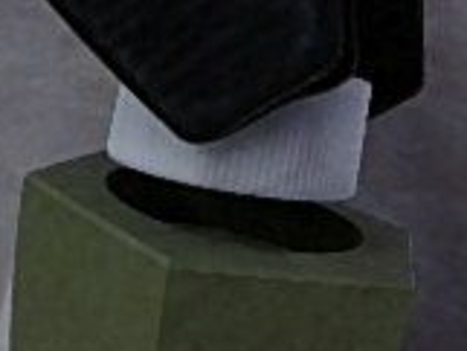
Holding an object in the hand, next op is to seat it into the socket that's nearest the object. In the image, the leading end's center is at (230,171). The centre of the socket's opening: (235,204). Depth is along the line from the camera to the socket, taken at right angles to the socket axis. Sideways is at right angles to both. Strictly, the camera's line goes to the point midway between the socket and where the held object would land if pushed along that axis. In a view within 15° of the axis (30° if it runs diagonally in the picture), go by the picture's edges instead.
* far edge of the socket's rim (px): (240,178)
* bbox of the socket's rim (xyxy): [106, 165, 363, 253]
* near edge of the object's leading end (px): (224,191)
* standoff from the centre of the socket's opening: 3.6 mm
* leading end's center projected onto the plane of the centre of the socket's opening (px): (223,205)
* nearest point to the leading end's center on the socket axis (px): (243,170)
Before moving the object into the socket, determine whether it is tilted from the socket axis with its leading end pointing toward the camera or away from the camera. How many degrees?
3° toward
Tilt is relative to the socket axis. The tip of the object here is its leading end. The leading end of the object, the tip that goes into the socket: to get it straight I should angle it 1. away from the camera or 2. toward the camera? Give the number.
1
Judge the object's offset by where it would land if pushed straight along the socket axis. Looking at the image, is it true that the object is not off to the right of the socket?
Yes
